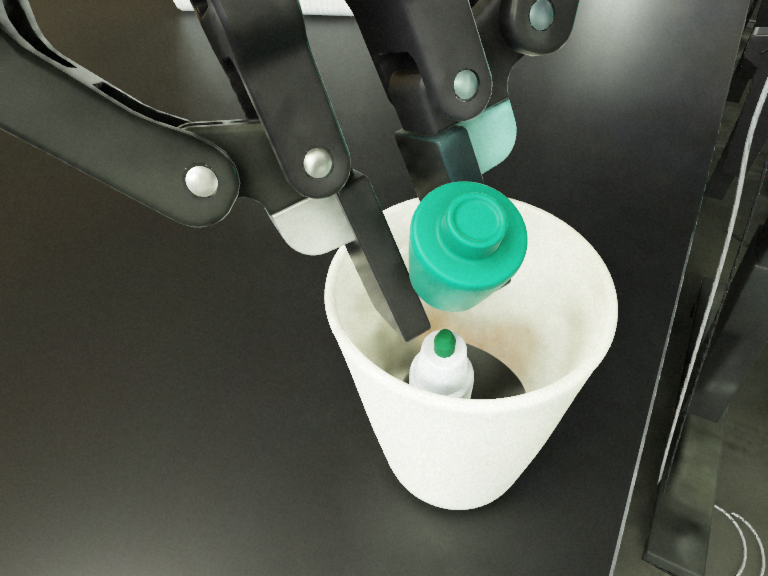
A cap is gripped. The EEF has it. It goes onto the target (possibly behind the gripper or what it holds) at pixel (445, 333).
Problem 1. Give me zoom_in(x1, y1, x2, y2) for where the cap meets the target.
zoom_in(280, 140, 580, 440)
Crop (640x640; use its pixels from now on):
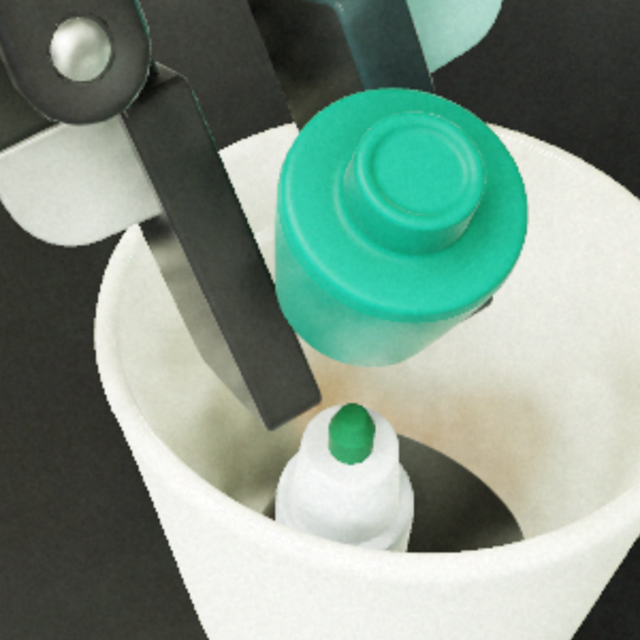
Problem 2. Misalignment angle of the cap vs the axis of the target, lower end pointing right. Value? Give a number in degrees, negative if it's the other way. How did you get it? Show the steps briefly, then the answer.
Lower end at [360, 286]
20 mm back along its center line: [402, 217]
If it were straight, that would be at [364, 119]
The difference has a component of 39.1 px right
At about 12.65 px/mm, that's 39.1 / 12.65 = 3.1 mm
Its top leans asin(3.1 / 20) = 9° that way, so its lower end points left
=> -9
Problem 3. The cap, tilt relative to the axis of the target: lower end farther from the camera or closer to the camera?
Farther
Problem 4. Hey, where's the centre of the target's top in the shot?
[352, 413]
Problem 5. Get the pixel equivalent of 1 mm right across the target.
9.2
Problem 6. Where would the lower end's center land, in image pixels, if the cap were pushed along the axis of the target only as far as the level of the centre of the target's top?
[357, 410]
